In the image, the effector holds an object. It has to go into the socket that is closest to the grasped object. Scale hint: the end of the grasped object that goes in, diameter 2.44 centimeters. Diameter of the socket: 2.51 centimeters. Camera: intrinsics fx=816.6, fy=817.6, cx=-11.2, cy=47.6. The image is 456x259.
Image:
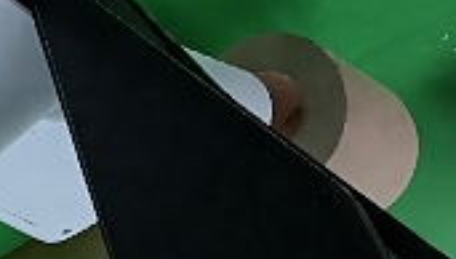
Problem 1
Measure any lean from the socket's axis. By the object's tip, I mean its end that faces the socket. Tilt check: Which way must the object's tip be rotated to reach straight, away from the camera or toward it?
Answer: The tip must be rotated 9° toward the camera.
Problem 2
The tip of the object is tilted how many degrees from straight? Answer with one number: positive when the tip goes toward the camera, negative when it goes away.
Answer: -9°
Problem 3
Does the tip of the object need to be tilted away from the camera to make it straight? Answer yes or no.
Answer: no
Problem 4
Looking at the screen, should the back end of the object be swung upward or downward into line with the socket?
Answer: upward
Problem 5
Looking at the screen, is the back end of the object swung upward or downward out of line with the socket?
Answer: downward
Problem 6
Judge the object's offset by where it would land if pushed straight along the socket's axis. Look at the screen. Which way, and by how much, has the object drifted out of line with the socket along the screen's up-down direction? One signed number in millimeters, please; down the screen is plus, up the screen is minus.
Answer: +3.8 mm
